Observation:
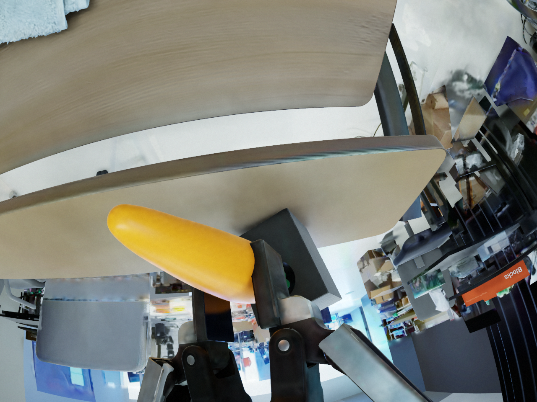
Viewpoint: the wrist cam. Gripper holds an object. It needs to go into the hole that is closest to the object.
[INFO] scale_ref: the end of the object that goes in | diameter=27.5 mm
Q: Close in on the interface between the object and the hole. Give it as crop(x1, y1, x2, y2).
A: crop(160, 190, 360, 390)
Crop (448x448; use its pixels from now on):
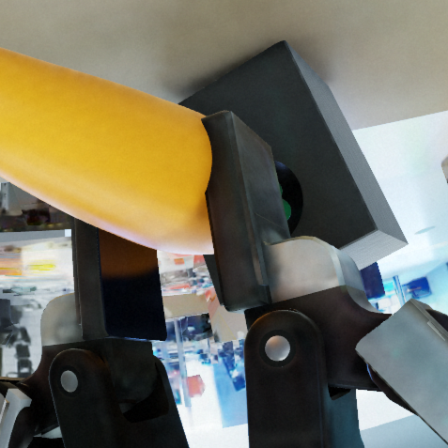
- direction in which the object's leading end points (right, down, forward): [0.34, 0.41, 0.85]
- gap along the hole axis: 3 mm
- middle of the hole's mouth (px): [257, 204]

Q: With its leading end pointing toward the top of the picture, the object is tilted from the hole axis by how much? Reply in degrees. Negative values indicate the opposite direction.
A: 0.5
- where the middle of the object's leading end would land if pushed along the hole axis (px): [264, 212]
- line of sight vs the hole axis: 27.6 degrees

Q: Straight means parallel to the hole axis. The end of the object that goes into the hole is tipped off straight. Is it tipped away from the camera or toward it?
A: away

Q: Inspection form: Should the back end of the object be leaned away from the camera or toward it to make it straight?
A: The back end should be leaned 8.0° away from the camera.

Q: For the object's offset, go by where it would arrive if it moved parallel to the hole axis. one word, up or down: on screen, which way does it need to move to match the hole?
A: up

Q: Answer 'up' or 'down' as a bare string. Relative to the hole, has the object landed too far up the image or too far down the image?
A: down
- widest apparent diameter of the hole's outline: 96 px
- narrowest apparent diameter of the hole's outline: 85 px

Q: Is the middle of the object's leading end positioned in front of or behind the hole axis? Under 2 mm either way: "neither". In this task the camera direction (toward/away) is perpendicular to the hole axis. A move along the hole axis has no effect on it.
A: in front

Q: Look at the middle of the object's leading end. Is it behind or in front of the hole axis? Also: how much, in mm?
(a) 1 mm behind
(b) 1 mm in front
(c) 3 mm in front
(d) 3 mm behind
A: c
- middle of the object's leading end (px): [259, 210]
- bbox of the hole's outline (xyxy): [215, 158, 302, 252]
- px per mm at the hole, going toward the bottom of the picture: 3.2
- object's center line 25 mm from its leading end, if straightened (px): [218, 194]
